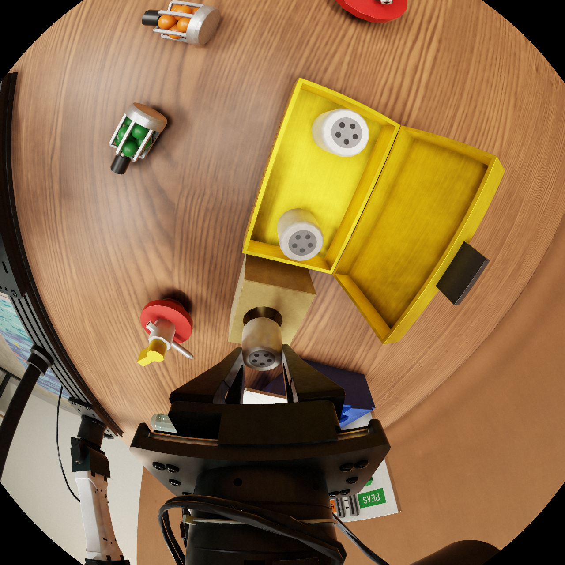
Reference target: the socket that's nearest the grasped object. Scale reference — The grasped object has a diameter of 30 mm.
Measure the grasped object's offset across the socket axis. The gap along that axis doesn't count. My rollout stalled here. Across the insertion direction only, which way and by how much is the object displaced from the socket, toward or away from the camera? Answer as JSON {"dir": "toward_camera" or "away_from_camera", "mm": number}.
{"dir": "away_from_camera", "mm": 7.2}

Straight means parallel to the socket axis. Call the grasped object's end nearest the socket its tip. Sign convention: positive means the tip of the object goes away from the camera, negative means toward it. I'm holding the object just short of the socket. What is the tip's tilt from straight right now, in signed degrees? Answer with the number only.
4.5

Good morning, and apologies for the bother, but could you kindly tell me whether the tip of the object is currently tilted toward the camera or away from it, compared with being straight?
Away

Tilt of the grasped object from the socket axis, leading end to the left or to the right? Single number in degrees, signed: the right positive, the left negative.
1.9

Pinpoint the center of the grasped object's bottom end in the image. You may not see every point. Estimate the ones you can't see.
(262, 330)

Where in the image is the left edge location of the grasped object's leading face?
(243, 330)

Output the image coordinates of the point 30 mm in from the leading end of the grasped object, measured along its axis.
(261, 359)

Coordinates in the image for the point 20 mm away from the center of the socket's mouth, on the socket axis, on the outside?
(263, 340)

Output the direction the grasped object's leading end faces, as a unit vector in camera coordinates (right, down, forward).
[-0.06, -0.52, 0.85]

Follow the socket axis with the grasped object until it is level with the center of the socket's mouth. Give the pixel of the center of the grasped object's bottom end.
(262, 327)
